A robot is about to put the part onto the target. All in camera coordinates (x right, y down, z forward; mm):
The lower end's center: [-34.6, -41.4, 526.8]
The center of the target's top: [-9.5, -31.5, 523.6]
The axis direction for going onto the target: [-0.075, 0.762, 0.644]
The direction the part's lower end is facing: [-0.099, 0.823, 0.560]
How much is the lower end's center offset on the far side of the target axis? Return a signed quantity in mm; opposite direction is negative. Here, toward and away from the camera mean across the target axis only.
8.8

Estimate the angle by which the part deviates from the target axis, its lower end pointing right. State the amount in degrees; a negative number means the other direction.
-1

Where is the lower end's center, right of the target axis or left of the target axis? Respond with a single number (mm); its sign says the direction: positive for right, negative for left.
-25.4

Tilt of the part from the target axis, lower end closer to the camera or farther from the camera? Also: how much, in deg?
6 deg closer
